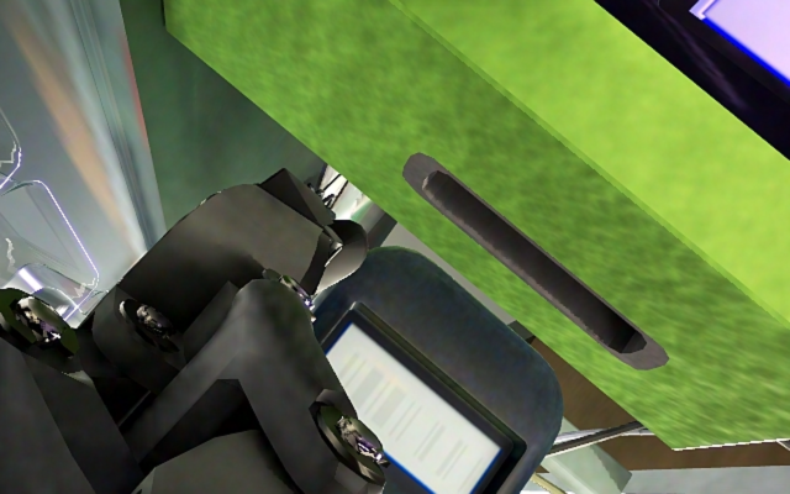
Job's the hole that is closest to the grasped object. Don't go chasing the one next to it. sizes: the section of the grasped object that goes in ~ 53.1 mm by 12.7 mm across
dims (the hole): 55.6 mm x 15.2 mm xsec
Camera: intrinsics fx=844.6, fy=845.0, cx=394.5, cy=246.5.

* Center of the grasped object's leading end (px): [482, 308]
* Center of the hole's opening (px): [531, 264]
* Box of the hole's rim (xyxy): [417, 164, 654, 357]
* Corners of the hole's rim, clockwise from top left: [435, 164], [654, 345], [619, 357], [417, 190]
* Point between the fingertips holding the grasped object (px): [362, 444]
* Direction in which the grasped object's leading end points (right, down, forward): [0.61, -0.75, 0.26]
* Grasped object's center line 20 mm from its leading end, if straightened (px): [422, 387]
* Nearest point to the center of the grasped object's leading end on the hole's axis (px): [490, 318]
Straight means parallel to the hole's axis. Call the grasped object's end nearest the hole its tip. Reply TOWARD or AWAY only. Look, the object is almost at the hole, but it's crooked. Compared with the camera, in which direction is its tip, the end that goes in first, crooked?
TOWARD
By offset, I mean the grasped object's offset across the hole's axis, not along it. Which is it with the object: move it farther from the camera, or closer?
Move it farther from the camera, 1.8 mm.
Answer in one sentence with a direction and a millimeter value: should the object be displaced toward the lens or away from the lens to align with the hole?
It should be displaced 1.8 mm away from the lens.
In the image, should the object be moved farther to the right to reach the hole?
Yes
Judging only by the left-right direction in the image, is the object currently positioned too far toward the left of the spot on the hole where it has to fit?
Yes
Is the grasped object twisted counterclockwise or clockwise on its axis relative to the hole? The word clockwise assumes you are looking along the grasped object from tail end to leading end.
Clockwise
